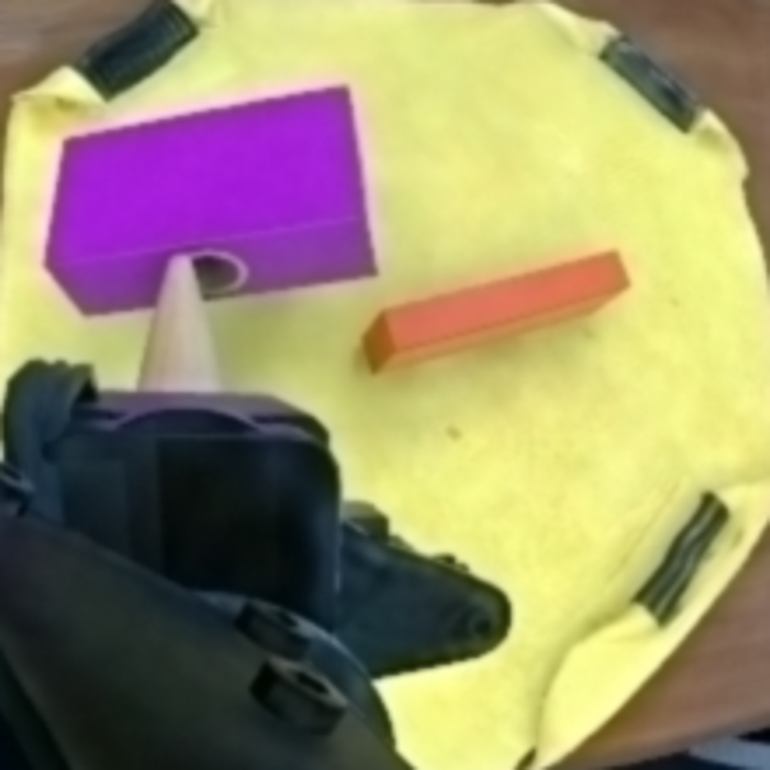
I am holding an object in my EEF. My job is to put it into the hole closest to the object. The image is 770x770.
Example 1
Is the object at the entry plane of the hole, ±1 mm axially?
Yes
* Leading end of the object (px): [180, 254]
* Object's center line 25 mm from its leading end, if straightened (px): [176, 351]
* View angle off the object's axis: 72.6°
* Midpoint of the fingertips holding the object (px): [175, 536]
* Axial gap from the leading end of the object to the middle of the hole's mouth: 0 mm
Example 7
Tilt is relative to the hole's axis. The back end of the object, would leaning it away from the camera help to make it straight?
No
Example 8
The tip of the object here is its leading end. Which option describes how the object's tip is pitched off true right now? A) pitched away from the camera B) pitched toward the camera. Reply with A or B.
B
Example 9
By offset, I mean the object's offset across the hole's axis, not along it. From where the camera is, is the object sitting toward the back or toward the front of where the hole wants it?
front
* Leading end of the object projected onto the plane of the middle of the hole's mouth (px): [180, 253]
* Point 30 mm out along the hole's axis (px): [207, 388]
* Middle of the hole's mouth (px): [208, 273]
